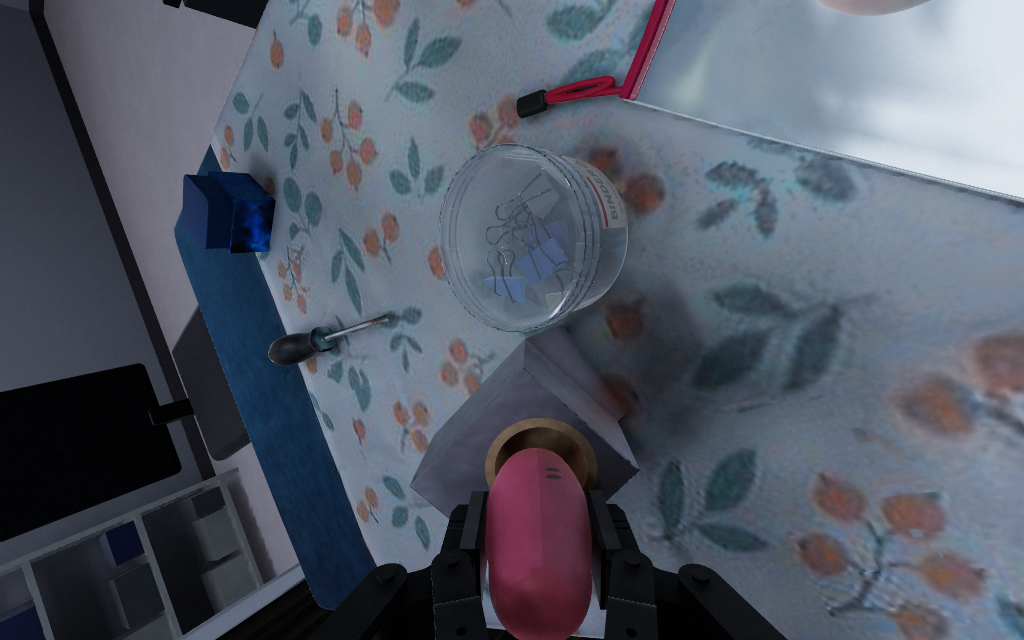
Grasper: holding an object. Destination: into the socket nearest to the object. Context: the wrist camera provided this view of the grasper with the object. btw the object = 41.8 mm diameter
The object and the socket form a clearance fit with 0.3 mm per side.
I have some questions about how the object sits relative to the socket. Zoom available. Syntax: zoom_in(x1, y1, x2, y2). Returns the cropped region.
zoom_in(410, 330, 720, 640)
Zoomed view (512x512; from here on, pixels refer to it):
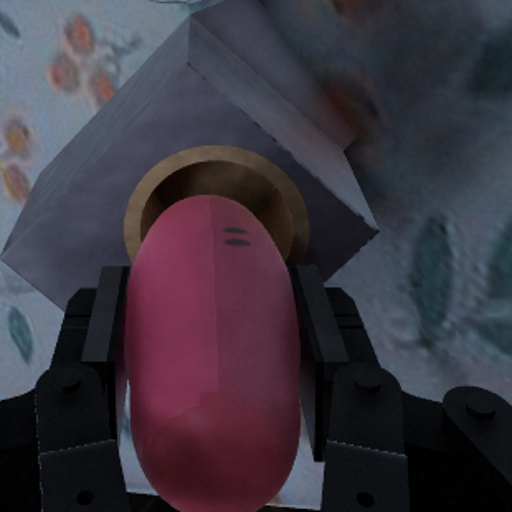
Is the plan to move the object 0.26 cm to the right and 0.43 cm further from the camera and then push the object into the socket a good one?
Not yet. That move goes the wrong way. Shift the object 0.26 cm to the right and 0.43 cm nearer to the camera. Then slide it straight in.
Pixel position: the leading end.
(207, 249)
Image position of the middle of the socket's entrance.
(216, 231)
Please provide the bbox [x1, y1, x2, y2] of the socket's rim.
[140, 160, 293, 300]
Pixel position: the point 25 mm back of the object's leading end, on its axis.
(209, 307)
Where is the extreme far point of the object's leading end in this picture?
(208, 304)
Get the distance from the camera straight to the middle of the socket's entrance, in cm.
21.2 cm
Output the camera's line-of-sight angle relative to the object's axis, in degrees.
32
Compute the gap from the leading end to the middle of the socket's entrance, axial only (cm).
0.17
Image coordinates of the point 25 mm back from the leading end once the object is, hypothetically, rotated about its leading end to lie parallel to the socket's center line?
(208, 306)
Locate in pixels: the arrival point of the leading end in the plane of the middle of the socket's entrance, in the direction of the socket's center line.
(207, 246)
